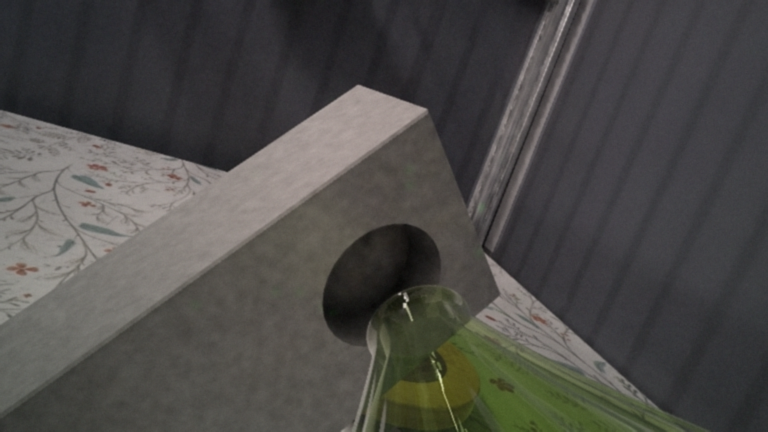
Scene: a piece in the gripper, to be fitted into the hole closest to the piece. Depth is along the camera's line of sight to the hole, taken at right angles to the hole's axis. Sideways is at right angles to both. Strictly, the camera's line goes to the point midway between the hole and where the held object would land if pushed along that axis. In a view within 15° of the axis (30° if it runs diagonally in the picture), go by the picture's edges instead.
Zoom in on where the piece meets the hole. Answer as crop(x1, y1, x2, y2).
crop(270, 72, 630, 432)
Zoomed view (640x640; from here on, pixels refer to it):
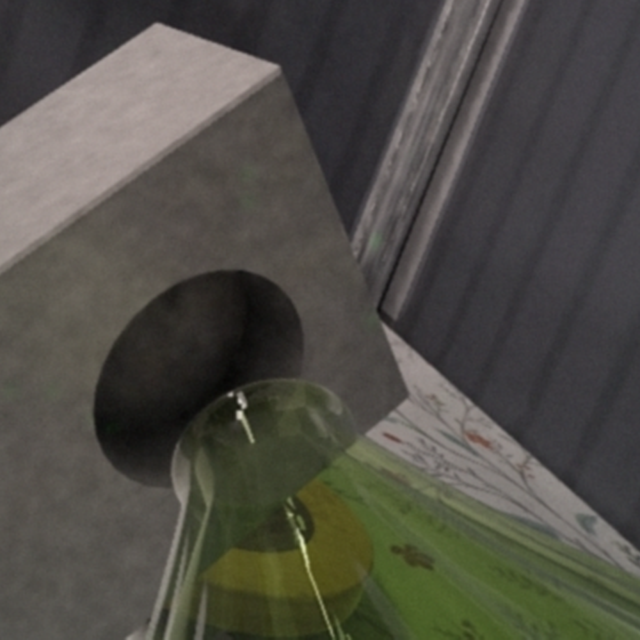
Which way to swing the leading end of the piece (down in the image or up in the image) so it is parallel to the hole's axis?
Down
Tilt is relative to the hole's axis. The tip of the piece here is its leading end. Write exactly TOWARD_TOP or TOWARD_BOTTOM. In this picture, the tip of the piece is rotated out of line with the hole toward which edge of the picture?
TOWARD_TOP
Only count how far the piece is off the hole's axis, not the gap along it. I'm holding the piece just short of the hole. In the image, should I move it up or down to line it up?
up
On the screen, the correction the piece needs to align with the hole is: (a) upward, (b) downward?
(a) upward
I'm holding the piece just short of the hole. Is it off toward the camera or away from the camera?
It's off away from the camera.
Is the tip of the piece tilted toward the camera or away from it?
away
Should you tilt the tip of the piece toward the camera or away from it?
toward
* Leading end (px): (262, 450)
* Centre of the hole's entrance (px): (204, 382)
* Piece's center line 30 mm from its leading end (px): (325, 601)
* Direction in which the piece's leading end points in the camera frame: [-0.23, -0.50, 0.83]
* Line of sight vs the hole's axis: 43°
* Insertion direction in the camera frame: [-0.50, -0.36, 0.79]
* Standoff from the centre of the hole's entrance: 14 mm
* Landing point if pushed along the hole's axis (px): (219, 409)
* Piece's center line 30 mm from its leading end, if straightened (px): (385, 565)
